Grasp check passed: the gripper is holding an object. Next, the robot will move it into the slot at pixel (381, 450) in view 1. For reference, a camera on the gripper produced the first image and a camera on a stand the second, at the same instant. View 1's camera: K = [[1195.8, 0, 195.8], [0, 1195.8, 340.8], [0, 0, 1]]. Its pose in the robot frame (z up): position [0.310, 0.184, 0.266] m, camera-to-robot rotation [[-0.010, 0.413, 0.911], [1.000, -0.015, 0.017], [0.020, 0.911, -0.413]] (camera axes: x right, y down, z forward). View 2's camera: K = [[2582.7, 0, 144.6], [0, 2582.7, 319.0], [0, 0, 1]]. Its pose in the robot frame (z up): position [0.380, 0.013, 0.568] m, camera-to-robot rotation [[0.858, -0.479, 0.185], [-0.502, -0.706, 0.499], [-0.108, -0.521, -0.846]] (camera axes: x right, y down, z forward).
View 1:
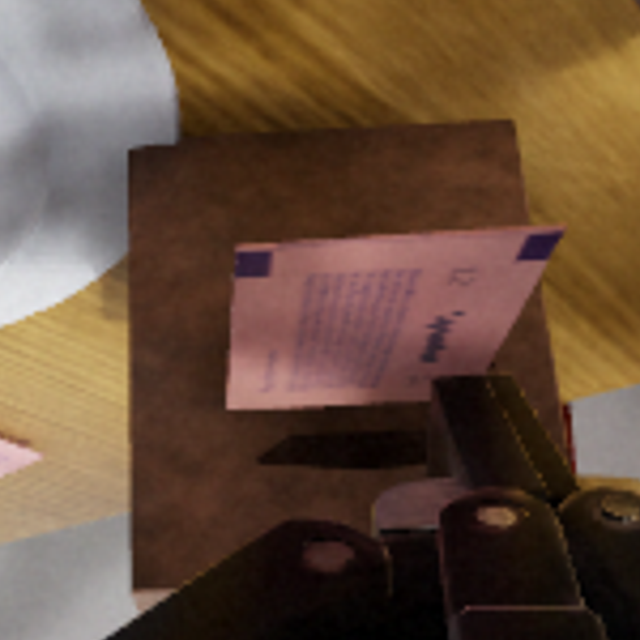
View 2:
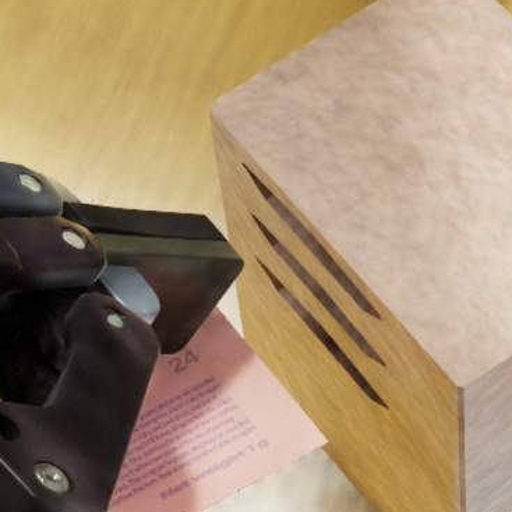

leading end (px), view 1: (348, 404)
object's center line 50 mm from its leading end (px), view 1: (390, 277)
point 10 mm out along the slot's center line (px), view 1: (387, 428)
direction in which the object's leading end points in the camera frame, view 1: [0.03, 0.32, 0.95]
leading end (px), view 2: (266, 365)
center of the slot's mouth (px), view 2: (316, 289)
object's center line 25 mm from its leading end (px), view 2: (138, 437)
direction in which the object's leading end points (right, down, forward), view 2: [0.84, -0.45, 0.29]
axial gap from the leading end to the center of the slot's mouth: 14 mm
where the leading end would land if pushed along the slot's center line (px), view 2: (337, 320)
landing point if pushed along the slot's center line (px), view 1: (342, 437)

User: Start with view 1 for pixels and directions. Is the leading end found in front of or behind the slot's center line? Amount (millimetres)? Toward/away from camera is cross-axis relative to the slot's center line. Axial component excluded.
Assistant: behind, 1 mm

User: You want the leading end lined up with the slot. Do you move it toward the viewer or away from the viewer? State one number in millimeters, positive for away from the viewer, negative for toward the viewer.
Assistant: -1

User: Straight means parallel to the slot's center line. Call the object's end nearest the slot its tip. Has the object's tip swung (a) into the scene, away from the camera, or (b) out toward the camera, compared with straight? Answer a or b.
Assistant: a

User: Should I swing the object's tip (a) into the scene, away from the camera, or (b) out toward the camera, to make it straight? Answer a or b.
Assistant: b

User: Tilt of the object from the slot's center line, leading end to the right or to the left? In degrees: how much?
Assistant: left, 3°

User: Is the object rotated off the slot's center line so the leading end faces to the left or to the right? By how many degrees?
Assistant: left, 3°
